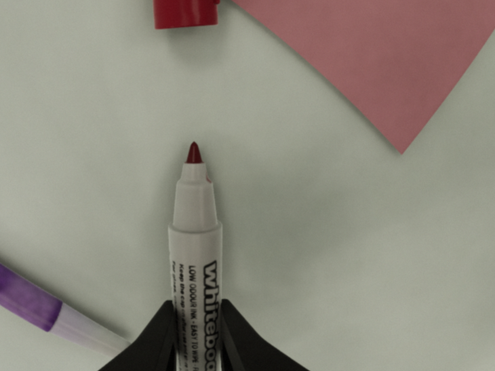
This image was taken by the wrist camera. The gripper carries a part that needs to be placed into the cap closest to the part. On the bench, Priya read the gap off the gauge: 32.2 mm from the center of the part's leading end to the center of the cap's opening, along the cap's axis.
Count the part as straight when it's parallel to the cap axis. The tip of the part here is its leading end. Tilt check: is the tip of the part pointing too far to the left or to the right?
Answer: right

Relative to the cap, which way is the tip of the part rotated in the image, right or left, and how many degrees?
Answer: Right, 4.1 degrees

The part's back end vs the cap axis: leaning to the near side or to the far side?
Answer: near side

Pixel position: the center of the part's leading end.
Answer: [194, 141]

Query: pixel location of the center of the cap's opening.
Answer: [186, 26]

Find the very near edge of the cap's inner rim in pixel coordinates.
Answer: [186, 26]

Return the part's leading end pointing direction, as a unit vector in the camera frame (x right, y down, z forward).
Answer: [0.00, -0.97, -0.22]

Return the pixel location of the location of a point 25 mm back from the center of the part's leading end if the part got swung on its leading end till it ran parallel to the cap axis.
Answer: [200, 214]

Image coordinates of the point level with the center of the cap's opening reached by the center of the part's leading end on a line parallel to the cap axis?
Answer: [185, 27]

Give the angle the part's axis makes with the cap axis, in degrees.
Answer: 15.5°
